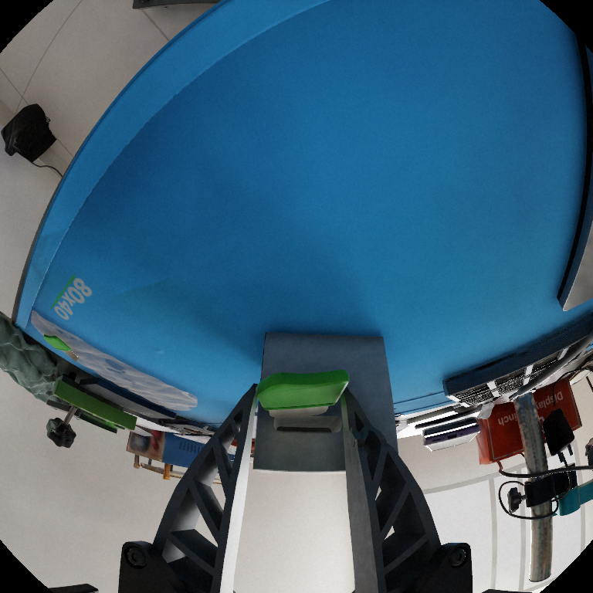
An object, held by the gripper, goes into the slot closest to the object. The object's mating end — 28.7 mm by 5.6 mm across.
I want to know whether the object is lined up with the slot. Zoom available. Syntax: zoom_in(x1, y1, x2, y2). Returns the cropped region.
zoom_in(200, 350, 370, 520)
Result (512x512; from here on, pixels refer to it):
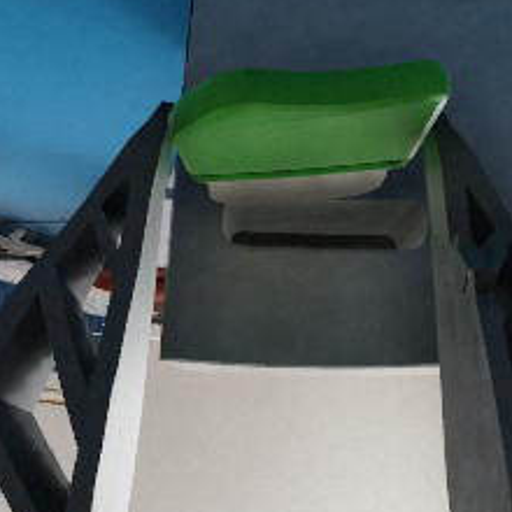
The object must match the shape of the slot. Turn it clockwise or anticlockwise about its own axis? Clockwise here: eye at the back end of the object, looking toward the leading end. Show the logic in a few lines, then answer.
Across its leading end, its midline runs from [228, 205] to [362, 195]
Matched to the slot, that would run from [228, 198] to [362, 202]
So it's rolled about 6° anticlockwise
Answer: Clockwise
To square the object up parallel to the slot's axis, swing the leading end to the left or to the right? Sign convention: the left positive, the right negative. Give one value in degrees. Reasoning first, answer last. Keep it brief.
Leading end at [295, 201]
30 mm back along its center line: [301, 140]
If it were straight, that would be at [309, 141]
The difference has a component of 7.5 px to the left
At about 8.55 px/mm, that's 7.5 / 8.55 = 0.9 mm
Its back end leans asin(0.9 / 30) = 2° that way, so its leading end points to the right
Answer: 2
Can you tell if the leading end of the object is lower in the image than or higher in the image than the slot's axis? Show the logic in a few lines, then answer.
Leading end at [295, 201], slot at [326, 223]
Gap along the axis ≈ 0.5 mm
Pushed straight in, it lands at [295, 202]
Its miss has a component of 21.5 px toward the top of the picture
Scale that way ≈ 6.25 px/mm
Offset = 21.5 / 6.25 = 3.4 mm
Answer: Higher
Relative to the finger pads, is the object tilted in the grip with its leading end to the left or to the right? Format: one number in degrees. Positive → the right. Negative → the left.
2
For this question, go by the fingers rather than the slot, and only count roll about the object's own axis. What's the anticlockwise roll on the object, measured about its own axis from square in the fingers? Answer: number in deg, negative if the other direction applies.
6
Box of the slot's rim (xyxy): [221, 194, 428, 248]
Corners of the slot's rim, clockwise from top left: [224, 194], [426, 199], [428, 248], [221, 244]
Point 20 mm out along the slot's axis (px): [340, 191]
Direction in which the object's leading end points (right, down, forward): [-0.02, 0.64, 0.77]
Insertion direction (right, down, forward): [-0.05, 0.64, 0.77]
